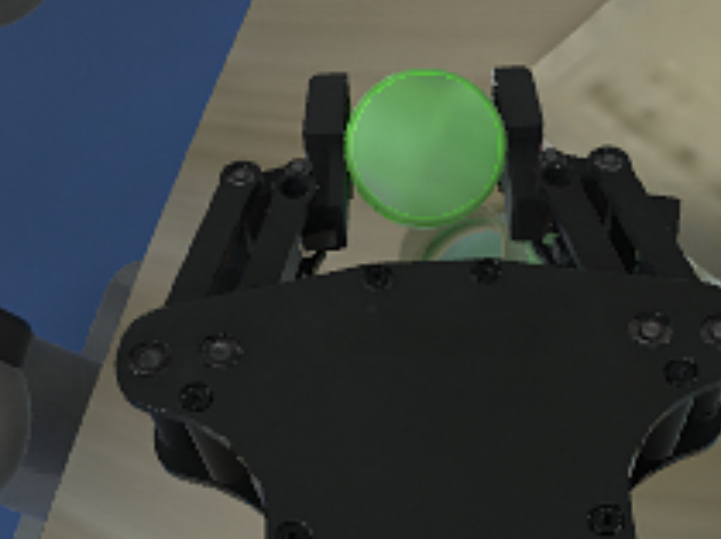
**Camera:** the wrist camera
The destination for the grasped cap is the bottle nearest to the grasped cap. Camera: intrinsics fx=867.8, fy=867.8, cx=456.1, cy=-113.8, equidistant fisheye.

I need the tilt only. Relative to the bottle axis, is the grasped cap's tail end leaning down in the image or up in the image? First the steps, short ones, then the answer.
Leading end at (423, 154)
10 mm back along its center line: (423, 148)
If it were straight, that would be at (405, 131)
The difference has a component of 16.4 px down in the image
At about 4.59 px/mm, that's 16.4 / 4.59 = 3.6 mm
Its tail end leans asin(3.6 / 10) = 21° that way, so its leading end points up in the image
So: Down
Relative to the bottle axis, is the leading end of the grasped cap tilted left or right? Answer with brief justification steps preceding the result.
Leading end at (423, 154)
10 mm back along its center line: (423, 148)
If it were straight, that would be at (405, 131)
The difference has a component of 16.9 px right
At about 4.97 px/mm, that's 16.9 / 4.97 = 3.4 mm
Its tail end leans asin(3.4 / 10) = 20° that way, so its leading end points left
So: Left
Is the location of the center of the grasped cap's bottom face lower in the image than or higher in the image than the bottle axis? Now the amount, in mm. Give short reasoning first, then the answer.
Leading end at (423, 154), bottle at (451, 251)
Gap along the axis ≈ 17.4 mm
Pushed straight on, it lands at (453, 189)
Its miss has a component of 62.3 px up in the image
Scale that way ≈ 4.26 px/mm
Offset = 62.3 / 4.26 = 14.6 mm
So: 14.6 mm higher
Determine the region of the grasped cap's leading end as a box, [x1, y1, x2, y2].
[348, 81, 499, 228]
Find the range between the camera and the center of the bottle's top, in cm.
18.5 cm
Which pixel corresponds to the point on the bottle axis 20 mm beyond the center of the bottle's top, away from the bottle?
(416, 216)
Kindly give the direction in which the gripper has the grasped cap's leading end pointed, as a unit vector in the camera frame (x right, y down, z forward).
[-0.03, 0.41, 0.91]
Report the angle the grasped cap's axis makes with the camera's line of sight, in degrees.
6
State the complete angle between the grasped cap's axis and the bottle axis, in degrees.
30
